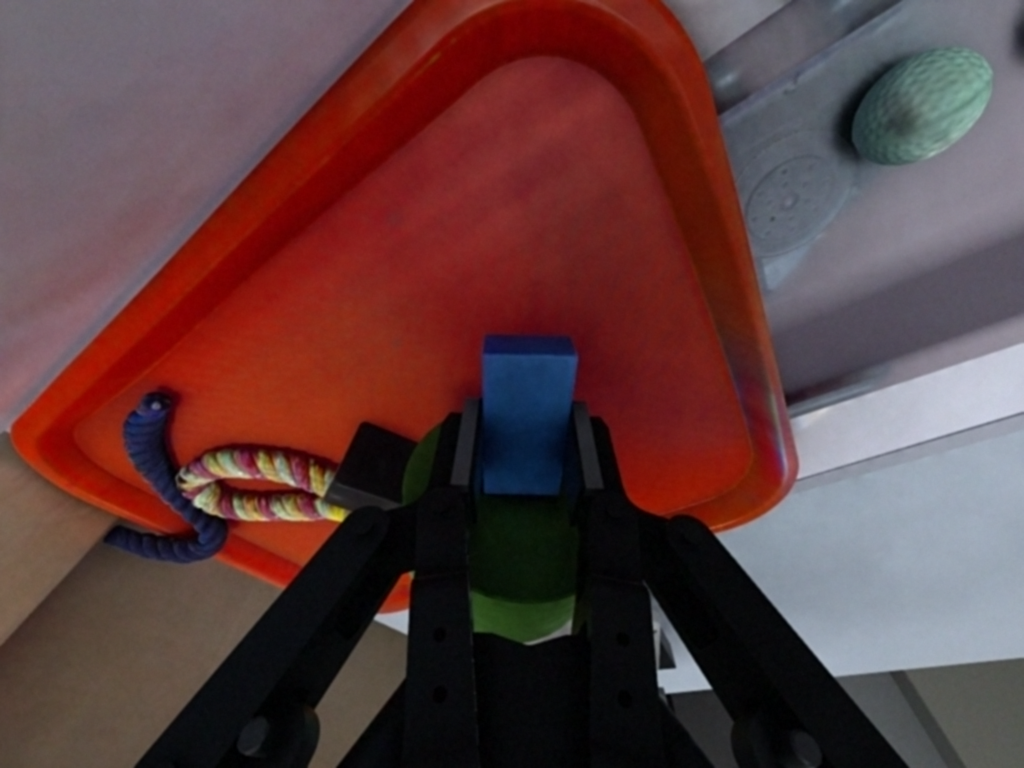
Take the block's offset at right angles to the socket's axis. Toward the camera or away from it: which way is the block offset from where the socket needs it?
Toward
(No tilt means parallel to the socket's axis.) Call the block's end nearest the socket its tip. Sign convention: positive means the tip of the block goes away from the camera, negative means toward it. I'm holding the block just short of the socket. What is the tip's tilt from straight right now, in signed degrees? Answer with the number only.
-6
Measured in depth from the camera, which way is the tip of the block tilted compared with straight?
Toward the camera
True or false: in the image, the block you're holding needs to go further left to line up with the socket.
True
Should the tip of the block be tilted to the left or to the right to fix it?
The tip should be tilted to the left.
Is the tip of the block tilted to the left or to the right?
The tip is tilted to the right.
